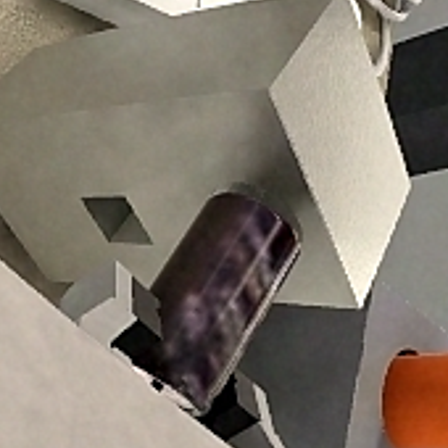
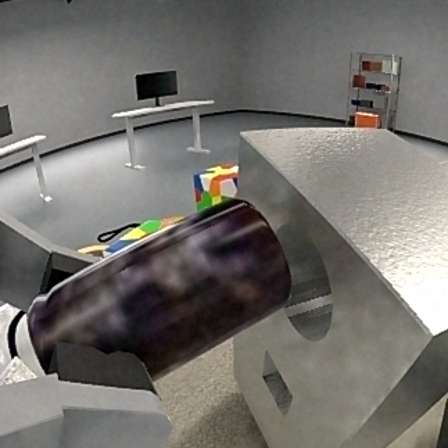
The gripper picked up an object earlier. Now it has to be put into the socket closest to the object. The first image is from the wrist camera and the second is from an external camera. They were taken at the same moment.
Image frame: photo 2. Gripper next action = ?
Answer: Swing the object's back end 12 deg toward the top of the picture, pivoting on its leading end. Shift the object 9 mm toward the bottom of the picture and 1 mm to the far side. Then guide it straight in.
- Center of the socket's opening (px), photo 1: (253, 222)
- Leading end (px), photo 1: (255, 224)
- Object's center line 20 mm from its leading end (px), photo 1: (216, 286)
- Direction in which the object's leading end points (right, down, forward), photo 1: [0.50, -0.76, 0.42]
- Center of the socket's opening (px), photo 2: (297, 283)
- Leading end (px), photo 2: (259, 251)
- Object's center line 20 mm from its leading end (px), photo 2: (180, 292)
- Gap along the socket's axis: 8 mm
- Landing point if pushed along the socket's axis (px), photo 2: (289, 244)
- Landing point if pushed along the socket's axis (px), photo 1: (266, 205)
